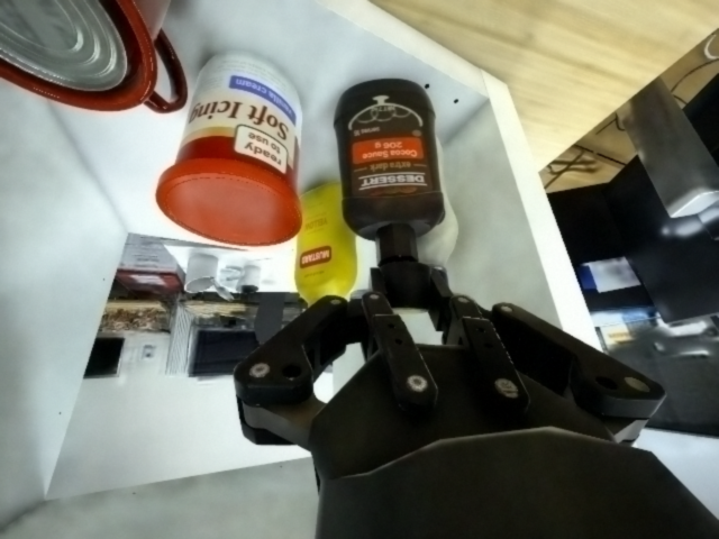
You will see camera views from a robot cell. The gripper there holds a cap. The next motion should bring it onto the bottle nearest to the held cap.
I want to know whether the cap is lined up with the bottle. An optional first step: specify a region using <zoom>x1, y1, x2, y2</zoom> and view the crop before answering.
<zoom>350, 220, 470, 340</zoom>
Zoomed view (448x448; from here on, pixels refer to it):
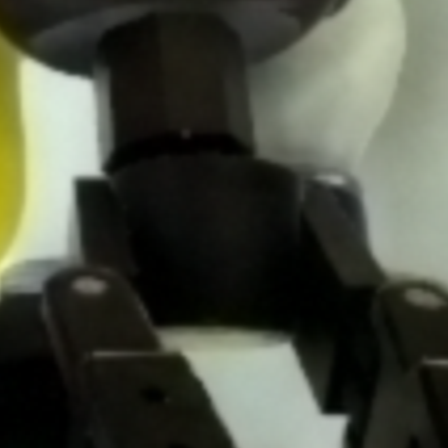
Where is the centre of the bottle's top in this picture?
[177, 162]
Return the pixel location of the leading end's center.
[203, 183]
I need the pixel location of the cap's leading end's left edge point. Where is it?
[107, 185]
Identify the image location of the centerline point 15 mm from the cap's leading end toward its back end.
[204, 271]
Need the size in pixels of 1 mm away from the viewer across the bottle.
2.2
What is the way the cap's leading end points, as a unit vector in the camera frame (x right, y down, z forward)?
[0.04, -0.96, 0.29]
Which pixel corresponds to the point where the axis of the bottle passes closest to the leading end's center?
[179, 187]
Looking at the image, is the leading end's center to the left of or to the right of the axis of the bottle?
right
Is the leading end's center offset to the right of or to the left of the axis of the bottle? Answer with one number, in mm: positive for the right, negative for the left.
+4.0
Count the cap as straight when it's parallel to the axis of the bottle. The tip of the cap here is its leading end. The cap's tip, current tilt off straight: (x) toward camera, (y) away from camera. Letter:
x
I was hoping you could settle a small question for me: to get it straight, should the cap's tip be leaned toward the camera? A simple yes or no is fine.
No
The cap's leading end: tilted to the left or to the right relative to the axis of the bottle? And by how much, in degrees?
5° right
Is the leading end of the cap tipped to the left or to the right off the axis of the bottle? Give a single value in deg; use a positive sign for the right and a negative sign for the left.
+5
